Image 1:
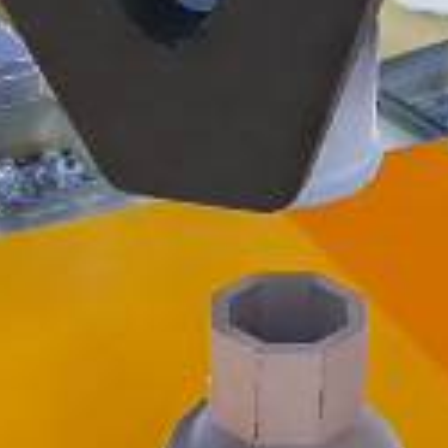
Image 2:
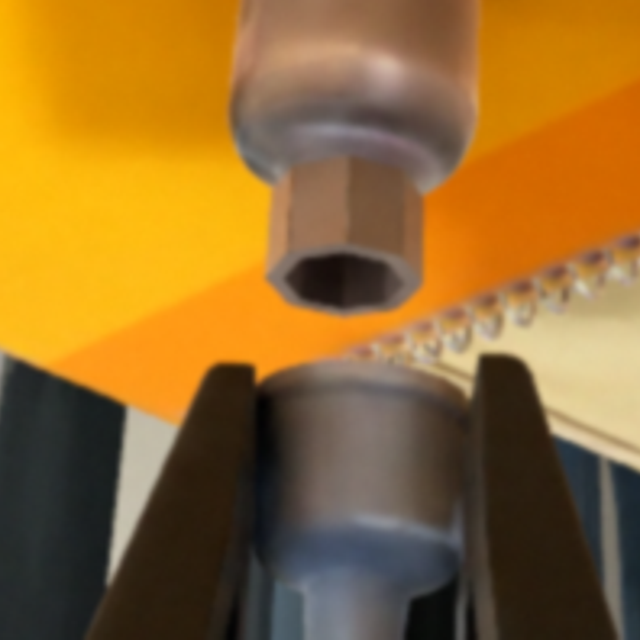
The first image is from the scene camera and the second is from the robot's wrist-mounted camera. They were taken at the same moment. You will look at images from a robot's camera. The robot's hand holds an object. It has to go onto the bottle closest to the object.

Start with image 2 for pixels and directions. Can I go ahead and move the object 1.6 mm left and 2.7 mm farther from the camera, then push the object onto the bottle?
Yes. It's already straight, so go ahead.

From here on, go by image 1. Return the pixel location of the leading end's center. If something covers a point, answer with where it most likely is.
(269, 158)

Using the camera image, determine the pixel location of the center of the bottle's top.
(289, 311)

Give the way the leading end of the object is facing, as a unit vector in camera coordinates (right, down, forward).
[-0.10, 0.90, 0.43]

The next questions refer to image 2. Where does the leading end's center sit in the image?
(359, 403)

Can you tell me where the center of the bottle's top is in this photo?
(343, 282)

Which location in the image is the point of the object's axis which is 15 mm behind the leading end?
(353, 593)

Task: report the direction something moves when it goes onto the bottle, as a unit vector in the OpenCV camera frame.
[0.08, -0.85, 0.52]

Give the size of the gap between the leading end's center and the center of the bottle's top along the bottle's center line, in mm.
12.1 mm

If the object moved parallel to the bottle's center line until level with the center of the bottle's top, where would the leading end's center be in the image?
(364, 266)

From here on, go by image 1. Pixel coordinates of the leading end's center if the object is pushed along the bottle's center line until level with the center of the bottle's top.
(263, 294)
